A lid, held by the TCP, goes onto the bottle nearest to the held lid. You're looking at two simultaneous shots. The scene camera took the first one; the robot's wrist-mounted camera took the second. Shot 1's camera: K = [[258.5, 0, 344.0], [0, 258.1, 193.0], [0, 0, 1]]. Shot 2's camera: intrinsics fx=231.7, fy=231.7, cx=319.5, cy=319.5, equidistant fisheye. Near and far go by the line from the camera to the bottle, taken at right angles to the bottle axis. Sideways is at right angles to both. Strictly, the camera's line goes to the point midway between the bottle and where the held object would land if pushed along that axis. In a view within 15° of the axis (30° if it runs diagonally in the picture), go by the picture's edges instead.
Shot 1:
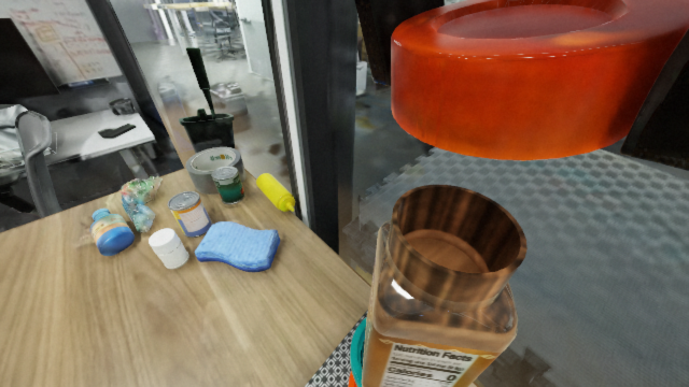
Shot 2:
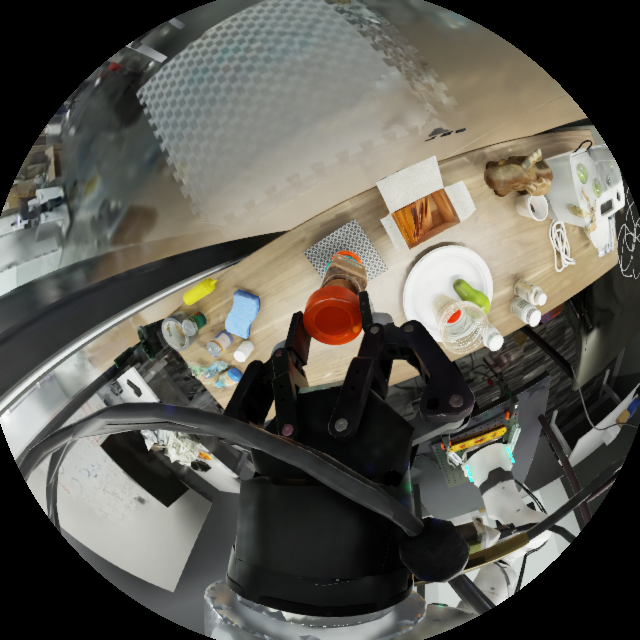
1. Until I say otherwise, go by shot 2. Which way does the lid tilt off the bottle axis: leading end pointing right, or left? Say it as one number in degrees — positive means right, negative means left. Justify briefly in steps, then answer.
Leading end at (334, 311)
10 mm back along its center line: (333, 318)
If it were straight, that would be at (333, 316)
The difference has a component of 0.7 px right
At about 1.37 px/mm, that's 0.7 / 1.37 = 0.5 mm
Its back end leans asin(0.5 / 10) = 3° that way, so its leading end points left
So: -3
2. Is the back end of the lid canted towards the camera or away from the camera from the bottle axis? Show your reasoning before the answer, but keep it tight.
If it were straight, the lid would be seen about 23° from end-on
It's seen about 33° from end-on
Its back end leans 33 - 23 = 10° away from the camera, so its leading end points towards the camera
So: Away
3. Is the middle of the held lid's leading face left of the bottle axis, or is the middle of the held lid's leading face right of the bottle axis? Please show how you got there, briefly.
Leading end at (334, 311), bottle at (340, 297)
Gap along the axis ≈ 35.6 mm
Pushed straight on, it lands at (337, 296)
Its miss has a component of 2.4 px left
Scale that way ≈ 1.1 px/mm
Offset = 2.4 / 1.1 = 2.2 mm
So: Left
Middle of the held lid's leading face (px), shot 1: (496, 98)
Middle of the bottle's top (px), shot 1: (456, 222)
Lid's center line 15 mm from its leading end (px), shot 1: (515, 15)
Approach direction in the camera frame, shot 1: [0.00, 0.77, 0.63]
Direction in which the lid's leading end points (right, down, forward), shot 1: [0.17, 0.72, 0.67]
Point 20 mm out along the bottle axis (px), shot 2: (338, 304)
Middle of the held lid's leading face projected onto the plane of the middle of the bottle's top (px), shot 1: (452, 217)
